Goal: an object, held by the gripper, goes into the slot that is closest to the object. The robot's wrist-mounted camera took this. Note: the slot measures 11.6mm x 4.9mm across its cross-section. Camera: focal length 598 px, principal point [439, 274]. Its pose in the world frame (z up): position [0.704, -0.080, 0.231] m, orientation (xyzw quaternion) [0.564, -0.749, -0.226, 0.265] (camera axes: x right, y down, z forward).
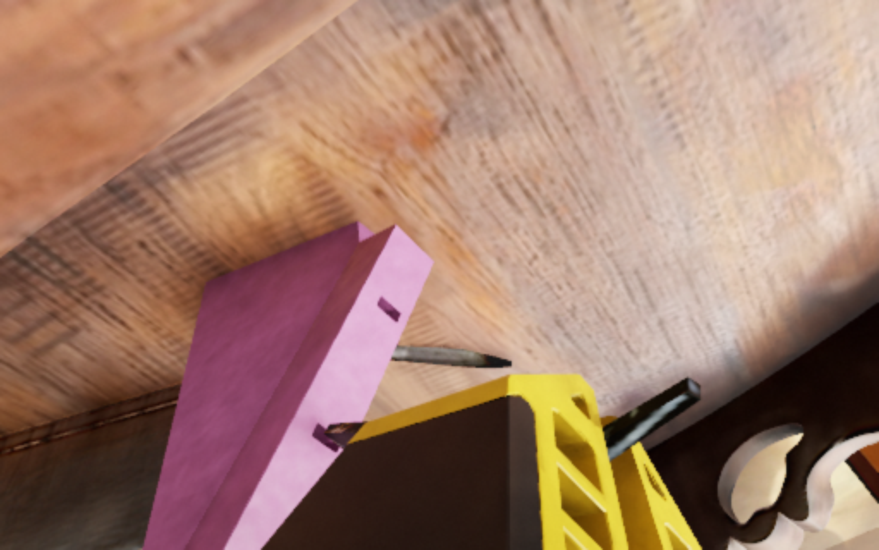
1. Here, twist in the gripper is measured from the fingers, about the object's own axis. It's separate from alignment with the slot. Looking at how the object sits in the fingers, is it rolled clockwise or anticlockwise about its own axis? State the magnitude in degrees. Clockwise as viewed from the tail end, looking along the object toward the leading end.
anticlockwise, 1°

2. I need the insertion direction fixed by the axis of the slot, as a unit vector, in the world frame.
[-0.48, 0.76, -0.44]

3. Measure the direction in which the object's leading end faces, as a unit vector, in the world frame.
[-0.55, 0.59, -0.59]

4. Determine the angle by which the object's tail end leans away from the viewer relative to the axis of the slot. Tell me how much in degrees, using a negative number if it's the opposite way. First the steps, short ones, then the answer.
Leading end at [336, 436]
50 mm back along its center line: [410, 444]
If it were straight, that would be at [441, 421]
The difference has a component of 29.5 px toward the viewer
At about 2.78 px/mm, that's 29.5 / 2.78 = 10.6 mm
Its tail end leans asin(10.6 / 50) = 12° that way, so its leading end points away from the viewer
Final answer: -12
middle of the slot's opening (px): [327, 438]
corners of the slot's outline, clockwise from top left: [317, 422], [342, 440], [336, 453], [311, 435]
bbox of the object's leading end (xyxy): [322, 423, 349, 449]
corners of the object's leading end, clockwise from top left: [329, 423], [349, 440], [342, 449], [322, 432]
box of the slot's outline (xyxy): [311, 422, 342, 453]
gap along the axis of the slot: 4.4 mm
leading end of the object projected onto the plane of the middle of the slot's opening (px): [328, 437]
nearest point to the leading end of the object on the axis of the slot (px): [334, 437]
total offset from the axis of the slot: 0.6 mm
